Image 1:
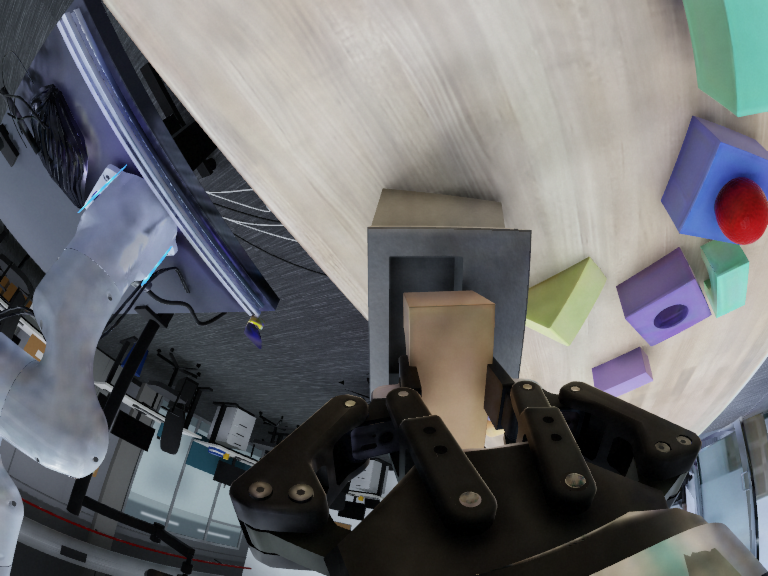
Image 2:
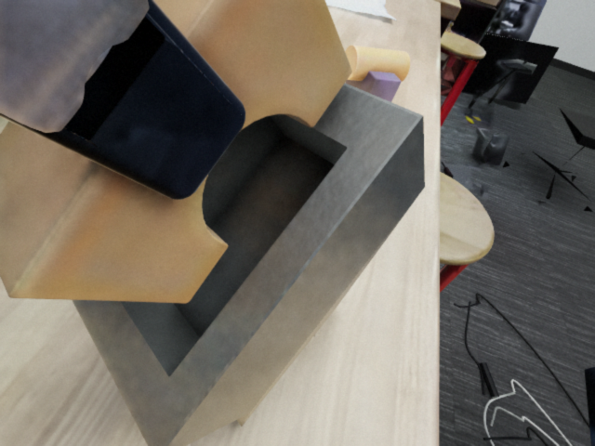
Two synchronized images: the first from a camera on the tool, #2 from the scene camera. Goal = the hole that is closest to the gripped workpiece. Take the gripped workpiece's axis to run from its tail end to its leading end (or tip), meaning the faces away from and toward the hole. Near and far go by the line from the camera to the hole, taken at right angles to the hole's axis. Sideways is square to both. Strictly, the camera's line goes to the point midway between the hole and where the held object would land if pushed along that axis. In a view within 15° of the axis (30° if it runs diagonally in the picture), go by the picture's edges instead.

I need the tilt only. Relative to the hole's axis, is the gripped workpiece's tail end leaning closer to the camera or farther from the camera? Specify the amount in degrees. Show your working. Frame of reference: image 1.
If it were straight, the gripped workpiece would be seen about 24° from end-on
It's seen about 23° from end-on
Its tail end leans 24 - 23 = 1° closer to the camera, so its leading end points farther from the camera
Answer: Closer, 1°
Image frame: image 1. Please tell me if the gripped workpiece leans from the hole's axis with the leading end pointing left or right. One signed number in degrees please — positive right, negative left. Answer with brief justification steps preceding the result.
Leading end at [437, 358]
30 mm back along its center line: [447, 380]
If it were straight, that would be at [446, 382]
The difference has a component of 2.1 px right
At about 2.13 px/mm, that's 2.1 / 2.13 = 1.0 mm
Its tail end leans asin(1.0 / 30) = 2° that way, so its leading end points left
Answer: -2
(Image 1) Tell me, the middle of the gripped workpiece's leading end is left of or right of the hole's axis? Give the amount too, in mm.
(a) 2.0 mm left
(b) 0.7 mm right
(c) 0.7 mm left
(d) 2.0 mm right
b
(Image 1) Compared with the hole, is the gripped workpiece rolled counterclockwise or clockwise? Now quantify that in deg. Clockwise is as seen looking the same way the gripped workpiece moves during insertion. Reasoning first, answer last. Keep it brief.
Across its leading end, its midline runs from [403, 359] to [470, 356]
Matched to the hole, that would run from [403, 359] to [470, 357]
So it's rolled about 1° counterclockwise
Answer: Counterclockwise, 1°
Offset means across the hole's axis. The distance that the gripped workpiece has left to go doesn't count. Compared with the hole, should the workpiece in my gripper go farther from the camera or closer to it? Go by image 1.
It should go closer to the camera.
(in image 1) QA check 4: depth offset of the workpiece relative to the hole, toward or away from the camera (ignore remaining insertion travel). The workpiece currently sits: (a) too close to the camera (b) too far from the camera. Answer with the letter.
b
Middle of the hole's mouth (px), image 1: [424, 327]
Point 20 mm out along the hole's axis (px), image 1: [429, 339]
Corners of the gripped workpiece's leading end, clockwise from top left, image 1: [402, 292], [472, 290], [466, 415], [403, 419]
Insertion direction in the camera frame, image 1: [0.01, -0.19, 0.98]
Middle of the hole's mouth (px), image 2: [216, 222]
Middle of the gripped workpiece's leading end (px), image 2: [228, 160]
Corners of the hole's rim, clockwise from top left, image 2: [254, 95], [348, 147], [169, 378], [109, 284]
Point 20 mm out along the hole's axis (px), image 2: [164, 198]
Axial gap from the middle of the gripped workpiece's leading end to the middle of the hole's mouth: 4.5 mm
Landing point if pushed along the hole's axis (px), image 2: [236, 167]
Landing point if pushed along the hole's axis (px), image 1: [436, 355]
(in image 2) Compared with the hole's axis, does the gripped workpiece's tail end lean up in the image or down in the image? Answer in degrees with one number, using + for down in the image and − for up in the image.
2
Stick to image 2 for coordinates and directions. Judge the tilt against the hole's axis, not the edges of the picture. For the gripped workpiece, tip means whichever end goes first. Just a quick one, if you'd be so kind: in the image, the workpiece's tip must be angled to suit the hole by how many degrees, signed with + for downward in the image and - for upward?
+2°
